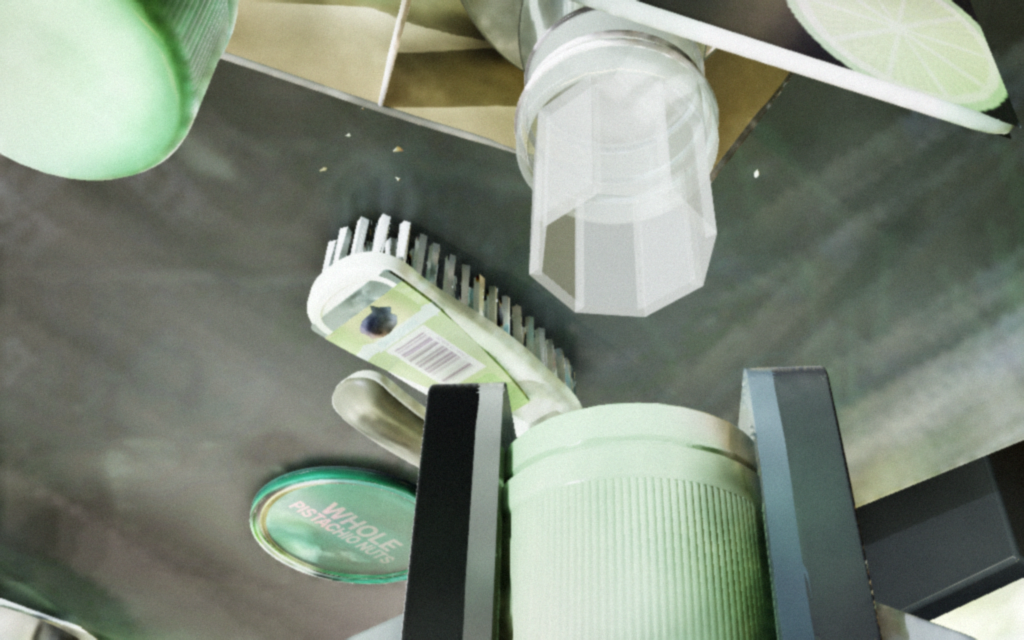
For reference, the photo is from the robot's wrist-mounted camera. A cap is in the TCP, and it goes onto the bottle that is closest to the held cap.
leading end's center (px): (629, 470)
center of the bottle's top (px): (620, 254)
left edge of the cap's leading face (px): (500, 474)
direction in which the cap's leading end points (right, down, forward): [0.02, -0.80, 0.60]
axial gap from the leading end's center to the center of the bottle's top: 24.4 mm
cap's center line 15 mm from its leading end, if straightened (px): (635, 615)
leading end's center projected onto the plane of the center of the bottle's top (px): (622, 288)
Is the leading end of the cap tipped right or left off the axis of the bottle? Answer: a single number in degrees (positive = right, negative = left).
0
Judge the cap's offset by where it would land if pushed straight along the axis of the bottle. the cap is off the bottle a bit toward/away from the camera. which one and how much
away, 5.3 mm
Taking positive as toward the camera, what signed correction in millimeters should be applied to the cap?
+5.3 mm
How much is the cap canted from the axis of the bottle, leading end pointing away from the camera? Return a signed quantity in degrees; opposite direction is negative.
-6
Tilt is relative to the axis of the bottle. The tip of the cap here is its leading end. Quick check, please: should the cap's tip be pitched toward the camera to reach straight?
No
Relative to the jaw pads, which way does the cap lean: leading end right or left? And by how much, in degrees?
0°
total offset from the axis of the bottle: 5.3 mm
